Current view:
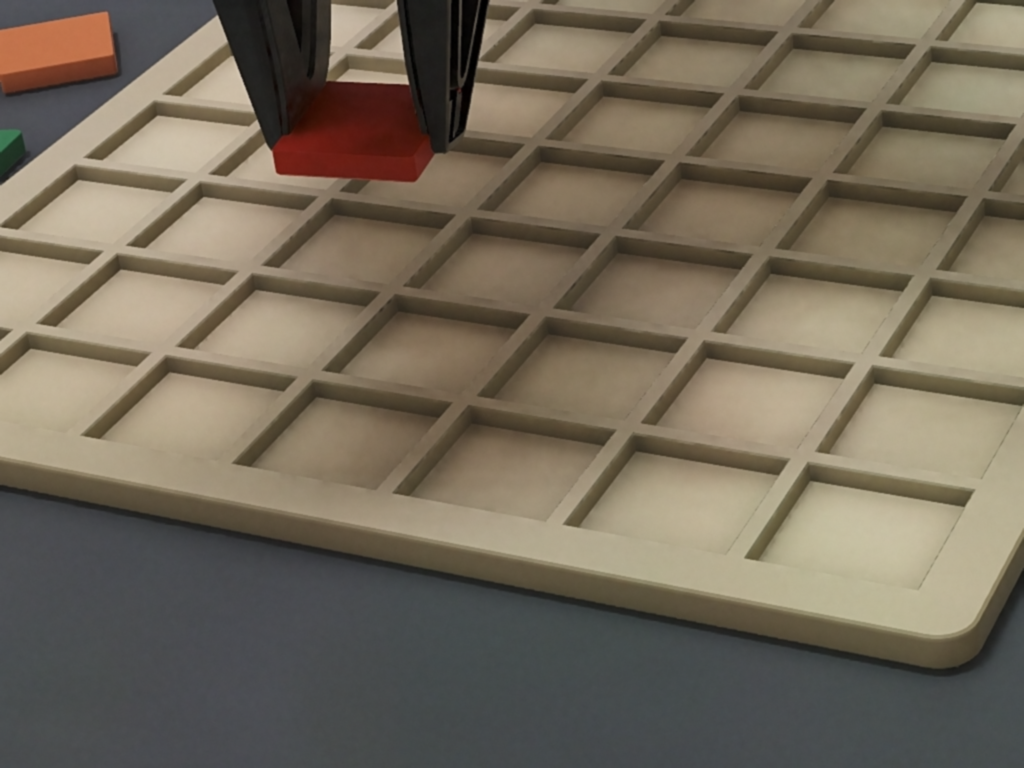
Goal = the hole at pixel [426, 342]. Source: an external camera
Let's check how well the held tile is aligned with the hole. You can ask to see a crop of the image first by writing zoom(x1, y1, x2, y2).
zoom(190, 110, 580, 500)
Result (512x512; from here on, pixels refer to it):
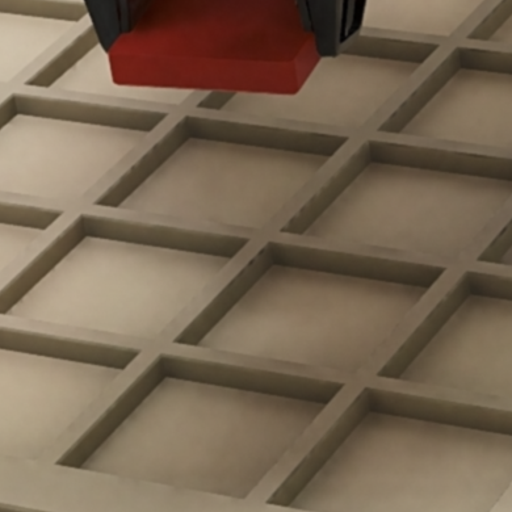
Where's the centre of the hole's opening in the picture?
(310, 304)
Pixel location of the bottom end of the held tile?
(238, 43)
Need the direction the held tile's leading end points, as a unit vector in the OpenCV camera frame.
[0.11, 0.83, 0.54]
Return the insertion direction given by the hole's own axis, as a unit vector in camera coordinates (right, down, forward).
[0.11, 0.85, 0.52]
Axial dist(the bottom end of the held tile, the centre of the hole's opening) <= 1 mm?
no
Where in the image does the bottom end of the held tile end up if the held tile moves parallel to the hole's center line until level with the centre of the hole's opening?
(272, 270)
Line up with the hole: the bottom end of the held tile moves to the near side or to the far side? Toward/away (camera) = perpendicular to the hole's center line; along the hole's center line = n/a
near side
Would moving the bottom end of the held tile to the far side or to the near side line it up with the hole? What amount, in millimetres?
11 mm to the near side
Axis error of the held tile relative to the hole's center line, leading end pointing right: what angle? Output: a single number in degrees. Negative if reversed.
+0.3
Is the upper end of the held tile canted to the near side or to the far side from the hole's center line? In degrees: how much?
1.5° to the near side
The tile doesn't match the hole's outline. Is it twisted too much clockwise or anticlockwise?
anticlockwise
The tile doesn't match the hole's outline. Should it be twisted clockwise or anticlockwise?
clockwise
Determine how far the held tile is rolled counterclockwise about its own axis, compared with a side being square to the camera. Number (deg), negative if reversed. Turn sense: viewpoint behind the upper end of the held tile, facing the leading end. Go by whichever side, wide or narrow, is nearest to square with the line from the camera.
-24.5
